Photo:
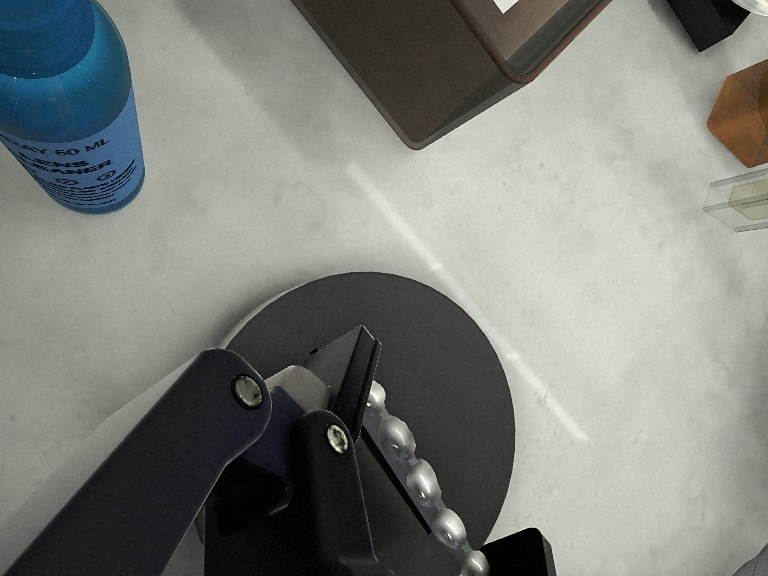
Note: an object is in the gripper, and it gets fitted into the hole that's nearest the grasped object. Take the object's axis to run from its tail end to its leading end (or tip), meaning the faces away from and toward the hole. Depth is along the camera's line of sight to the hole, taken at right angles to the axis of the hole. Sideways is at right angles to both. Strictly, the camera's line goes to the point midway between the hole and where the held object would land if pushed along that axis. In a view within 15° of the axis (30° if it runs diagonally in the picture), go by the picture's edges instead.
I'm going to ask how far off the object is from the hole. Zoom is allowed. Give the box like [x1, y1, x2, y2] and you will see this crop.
[130, 206, 500, 576]
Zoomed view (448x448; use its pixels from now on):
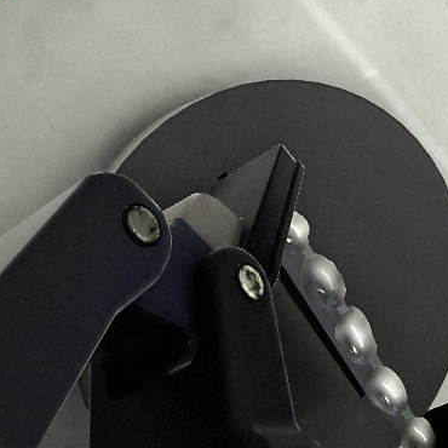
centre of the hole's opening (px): (294, 289)
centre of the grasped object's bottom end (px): (305, 293)
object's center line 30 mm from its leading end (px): (351, 329)
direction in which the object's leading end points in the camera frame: [-0.34, 0.03, 0.94]
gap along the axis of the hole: 7.9 mm
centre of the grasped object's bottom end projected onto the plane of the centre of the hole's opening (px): (294, 287)
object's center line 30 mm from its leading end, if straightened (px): (357, 322)
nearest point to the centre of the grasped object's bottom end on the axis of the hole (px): (305, 295)

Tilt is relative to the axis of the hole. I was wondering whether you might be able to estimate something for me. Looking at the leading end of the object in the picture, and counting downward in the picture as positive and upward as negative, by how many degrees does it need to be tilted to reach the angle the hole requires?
+4°

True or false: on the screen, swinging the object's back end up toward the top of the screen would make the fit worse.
False

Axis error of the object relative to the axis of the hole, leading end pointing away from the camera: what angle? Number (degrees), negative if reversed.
1

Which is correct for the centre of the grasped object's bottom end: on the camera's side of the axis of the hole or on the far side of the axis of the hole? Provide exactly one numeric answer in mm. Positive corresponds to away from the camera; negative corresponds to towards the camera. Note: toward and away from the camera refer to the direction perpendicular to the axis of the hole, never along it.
-0.3
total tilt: 4°
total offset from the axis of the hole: 0.5 mm
